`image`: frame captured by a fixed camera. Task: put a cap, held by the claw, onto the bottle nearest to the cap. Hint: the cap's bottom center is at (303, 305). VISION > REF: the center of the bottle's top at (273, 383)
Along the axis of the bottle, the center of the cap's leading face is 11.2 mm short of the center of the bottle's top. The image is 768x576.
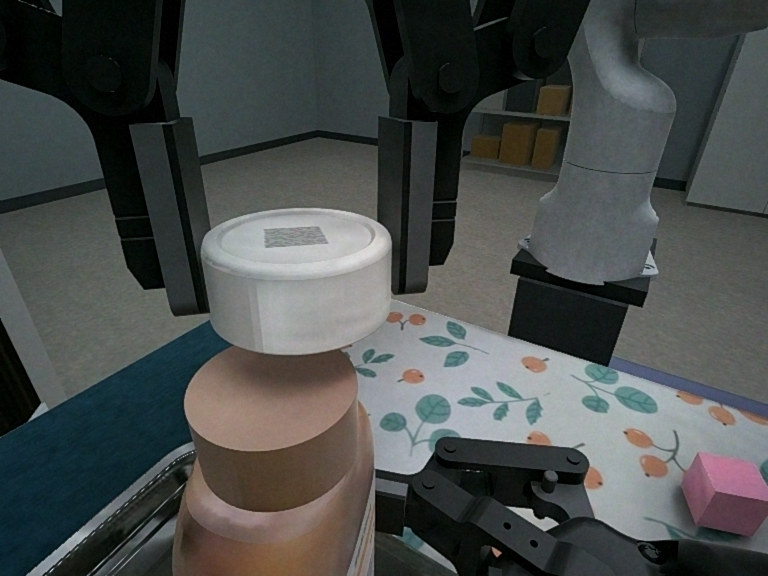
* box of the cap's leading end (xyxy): [210, 269, 390, 356]
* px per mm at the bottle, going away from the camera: 3.0
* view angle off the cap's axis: 61°
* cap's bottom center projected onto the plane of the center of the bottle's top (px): (306, 343)
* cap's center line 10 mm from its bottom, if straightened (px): (300, 267)

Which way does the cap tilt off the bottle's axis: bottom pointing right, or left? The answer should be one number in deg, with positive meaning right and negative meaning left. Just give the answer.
-1

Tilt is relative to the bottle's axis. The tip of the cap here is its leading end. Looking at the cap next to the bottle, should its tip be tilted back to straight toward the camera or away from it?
Its tip should be tilted back away from the camera.

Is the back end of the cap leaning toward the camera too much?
No

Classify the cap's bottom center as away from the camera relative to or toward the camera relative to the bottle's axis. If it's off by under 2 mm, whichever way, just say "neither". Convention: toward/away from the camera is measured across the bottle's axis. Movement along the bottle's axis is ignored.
away
